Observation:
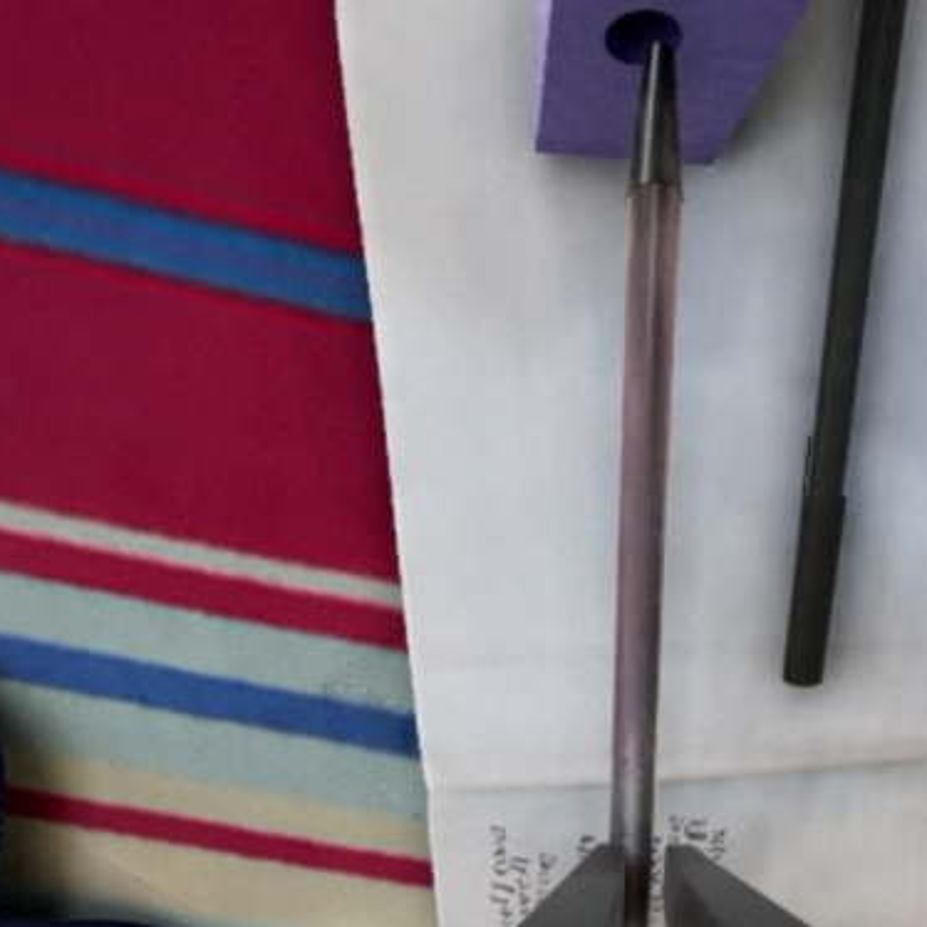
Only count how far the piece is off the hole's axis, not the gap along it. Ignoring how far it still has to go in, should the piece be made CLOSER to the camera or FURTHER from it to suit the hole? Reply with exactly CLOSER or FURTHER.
FURTHER

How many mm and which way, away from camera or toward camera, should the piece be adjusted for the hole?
3.1 mm away from the camera.

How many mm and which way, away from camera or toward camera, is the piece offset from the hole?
3.1 mm toward the camera.

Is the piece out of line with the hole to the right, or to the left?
right

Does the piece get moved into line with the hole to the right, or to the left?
left

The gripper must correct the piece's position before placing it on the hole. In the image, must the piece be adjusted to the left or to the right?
To the left

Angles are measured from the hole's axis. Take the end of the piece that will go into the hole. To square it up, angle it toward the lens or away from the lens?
Toward the lens
